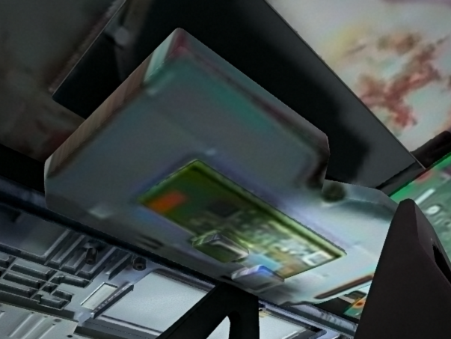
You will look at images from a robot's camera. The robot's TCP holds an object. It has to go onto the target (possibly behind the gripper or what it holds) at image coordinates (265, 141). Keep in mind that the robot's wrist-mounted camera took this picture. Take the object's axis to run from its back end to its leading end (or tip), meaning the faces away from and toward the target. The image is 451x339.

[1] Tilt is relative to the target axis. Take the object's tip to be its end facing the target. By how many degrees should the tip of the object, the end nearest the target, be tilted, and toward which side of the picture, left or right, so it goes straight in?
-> 2.9° to the left
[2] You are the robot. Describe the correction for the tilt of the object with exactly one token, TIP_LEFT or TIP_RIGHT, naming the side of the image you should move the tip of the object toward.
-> TIP_LEFT
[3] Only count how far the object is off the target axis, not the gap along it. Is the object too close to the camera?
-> No.
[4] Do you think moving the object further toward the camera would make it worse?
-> No
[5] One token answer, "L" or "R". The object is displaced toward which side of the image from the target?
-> L
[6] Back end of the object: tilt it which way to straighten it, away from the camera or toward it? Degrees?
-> Toward the camera, 5.8°
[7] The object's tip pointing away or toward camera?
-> toward
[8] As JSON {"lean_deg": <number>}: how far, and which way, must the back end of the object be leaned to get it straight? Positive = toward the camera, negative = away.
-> {"lean_deg": 5.8}
